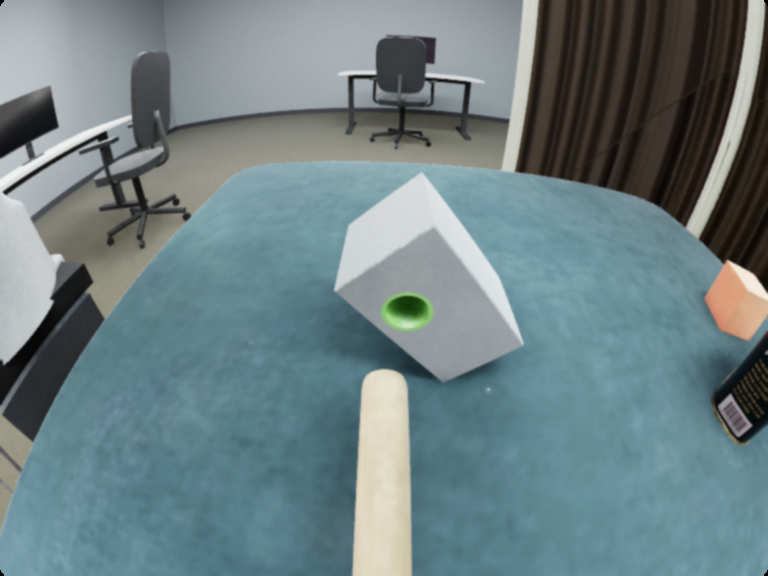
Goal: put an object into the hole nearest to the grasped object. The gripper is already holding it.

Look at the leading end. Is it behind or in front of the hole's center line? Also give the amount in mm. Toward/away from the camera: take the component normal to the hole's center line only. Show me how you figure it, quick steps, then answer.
Leading end at (384, 377), hole at (407, 312)
Gap along the axis ≈ 31.5 mm
Pushed straight in, it lands at (386, 315)
Its miss has a component of 2.1 px away from the viewer
Scale that way ≈ 1.74 px/mm
Offset = 2.1 / 1.74 = 1.2 mm
=> 1.2 mm behind
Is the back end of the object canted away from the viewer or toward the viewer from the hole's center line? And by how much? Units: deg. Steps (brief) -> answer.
Leading end at (384, 377)
50 mm back along its center line: (381, 521)
If it were straight, that would be at (381, 522)
The difference has a component of 0.5 px toward the viewer
At about 0.59 px/mm, that's 0.5 / 0.59 = 0.8 mm
Its back end leans asin(0.8 / 50) = 1° that way, so its leading end points away from the viewer
=> 1° toward
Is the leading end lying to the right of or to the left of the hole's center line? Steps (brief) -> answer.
Leading end at (384, 377), hole at (407, 312)
Gap along the axis ≈ 31.5 mm
Pushed straight in, it lands at (386, 315)
Its miss has a component of 21.0 px to the left
Scale that way ≈ 2.42 px/mm
Offset = 21.0 / 2.42 = 8.7 mm
=> left
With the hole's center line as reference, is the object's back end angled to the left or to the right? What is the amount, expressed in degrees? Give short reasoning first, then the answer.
Leading end at (384, 377)
50 mm back along its center line: (381, 521)
If it were straight, that would be at (381, 522)
The difference has a component of 0.4 px to the right
At about 3.73 px/mm, that's 0.4 / 3.73 = 0.1 mm
Its back end leans asin(0.1 / 50) = 0° that way
=> 0°
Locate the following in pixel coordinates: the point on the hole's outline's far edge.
(407, 328)
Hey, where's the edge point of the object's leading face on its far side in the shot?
(385, 388)
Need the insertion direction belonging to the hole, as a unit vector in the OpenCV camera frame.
[0.02, -0.64, 0.77]
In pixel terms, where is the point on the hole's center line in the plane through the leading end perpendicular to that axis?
(409, 375)
